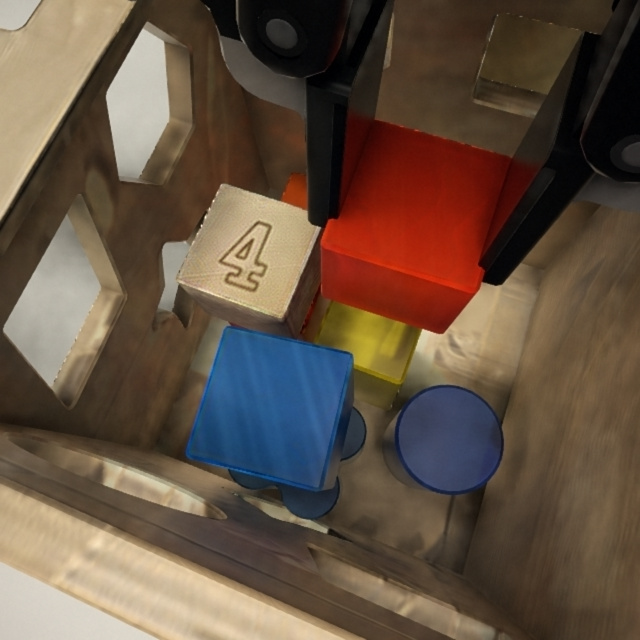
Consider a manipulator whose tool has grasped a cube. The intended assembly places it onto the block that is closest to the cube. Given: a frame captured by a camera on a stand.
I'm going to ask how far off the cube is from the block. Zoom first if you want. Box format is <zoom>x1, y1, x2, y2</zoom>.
<zoom>220, 170, 520, 470</zoom>
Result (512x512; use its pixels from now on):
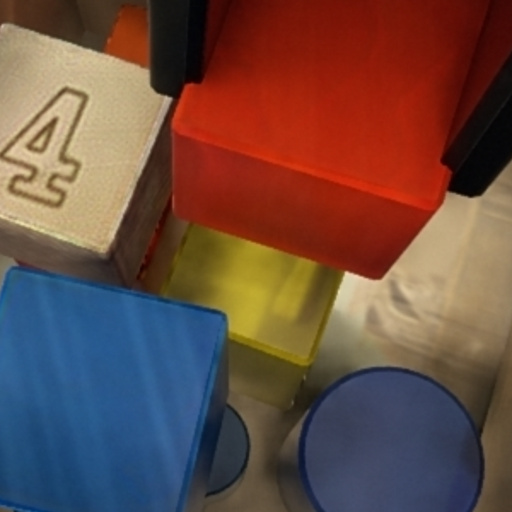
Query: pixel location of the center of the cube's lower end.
(305, 154)
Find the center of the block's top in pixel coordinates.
(259, 261)
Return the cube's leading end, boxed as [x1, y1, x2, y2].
[170, 35, 435, 285]
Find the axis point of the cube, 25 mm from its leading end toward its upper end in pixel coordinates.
(337, 60)
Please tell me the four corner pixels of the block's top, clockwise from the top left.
(211, 162), (366, 215), (311, 368), (151, 308)
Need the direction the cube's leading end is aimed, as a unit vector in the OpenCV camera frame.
[0.01, 0.30, 0.96]
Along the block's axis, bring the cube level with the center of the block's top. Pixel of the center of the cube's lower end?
(289, 237)
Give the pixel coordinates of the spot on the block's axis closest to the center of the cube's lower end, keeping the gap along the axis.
(268, 185)
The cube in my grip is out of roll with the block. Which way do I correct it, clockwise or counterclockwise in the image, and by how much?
Clockwise, by 3°.
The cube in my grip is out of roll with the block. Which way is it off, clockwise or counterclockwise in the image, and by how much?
Counterclockwise, by 3°.
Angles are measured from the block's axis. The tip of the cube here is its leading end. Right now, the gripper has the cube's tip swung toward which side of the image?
Left
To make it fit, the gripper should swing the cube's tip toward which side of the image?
Right
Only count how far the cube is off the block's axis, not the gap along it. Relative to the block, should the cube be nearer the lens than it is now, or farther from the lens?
Nearer
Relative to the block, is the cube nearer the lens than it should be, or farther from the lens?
Farther
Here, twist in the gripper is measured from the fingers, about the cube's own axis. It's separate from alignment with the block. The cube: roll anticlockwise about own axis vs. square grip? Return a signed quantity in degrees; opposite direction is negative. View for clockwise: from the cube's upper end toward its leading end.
1
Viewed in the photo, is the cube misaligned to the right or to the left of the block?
Right
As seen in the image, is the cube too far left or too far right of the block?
Too far right
